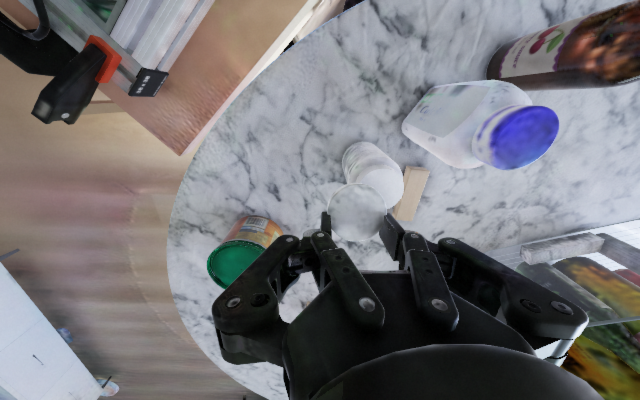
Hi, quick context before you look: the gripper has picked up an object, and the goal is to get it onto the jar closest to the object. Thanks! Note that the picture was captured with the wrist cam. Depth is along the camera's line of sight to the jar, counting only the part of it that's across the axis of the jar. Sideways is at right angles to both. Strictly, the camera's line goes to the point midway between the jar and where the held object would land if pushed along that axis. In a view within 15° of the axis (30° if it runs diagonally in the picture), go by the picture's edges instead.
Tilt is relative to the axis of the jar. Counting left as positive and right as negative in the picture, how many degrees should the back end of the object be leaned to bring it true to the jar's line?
9°
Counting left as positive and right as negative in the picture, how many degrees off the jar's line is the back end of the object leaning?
-9°
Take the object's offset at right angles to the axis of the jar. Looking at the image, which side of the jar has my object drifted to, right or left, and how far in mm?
Left, 26.7 mm
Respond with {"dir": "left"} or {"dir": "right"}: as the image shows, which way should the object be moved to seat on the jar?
{"dir": "right"}
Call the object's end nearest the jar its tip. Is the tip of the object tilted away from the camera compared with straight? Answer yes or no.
yes
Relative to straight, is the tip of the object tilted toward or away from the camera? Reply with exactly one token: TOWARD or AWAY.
AWAY
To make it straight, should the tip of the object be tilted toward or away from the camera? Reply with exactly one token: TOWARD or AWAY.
TOWARD
